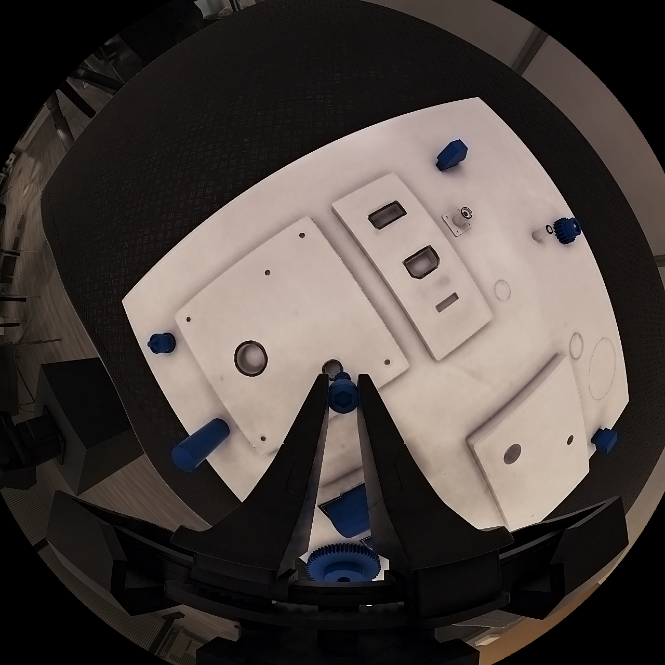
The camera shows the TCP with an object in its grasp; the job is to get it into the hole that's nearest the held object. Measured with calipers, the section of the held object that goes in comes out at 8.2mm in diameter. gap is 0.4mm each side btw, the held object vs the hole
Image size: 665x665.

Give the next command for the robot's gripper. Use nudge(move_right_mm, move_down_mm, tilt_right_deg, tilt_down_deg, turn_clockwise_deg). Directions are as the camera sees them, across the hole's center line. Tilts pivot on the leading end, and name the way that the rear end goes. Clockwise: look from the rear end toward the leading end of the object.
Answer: nudge(-5.4, -1.5, 0, -5, 0)
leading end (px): [342, 379]
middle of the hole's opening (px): [332, 370]
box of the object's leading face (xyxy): [334, 371, 350, 387]
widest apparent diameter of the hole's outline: 16 px
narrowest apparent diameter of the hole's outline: 15 px
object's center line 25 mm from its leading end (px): [343, 397]
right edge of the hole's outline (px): [340, 370]
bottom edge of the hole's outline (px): [332, 378]
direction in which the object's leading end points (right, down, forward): [0.03, -0.11, 0.99]
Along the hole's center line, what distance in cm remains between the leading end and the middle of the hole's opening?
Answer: Can't tell exactly when looking along the axis: about 1.30 to 2.90 cm. A look from the side would help.
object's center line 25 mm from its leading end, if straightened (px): [343, 391]
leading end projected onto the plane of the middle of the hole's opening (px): [342, 372]
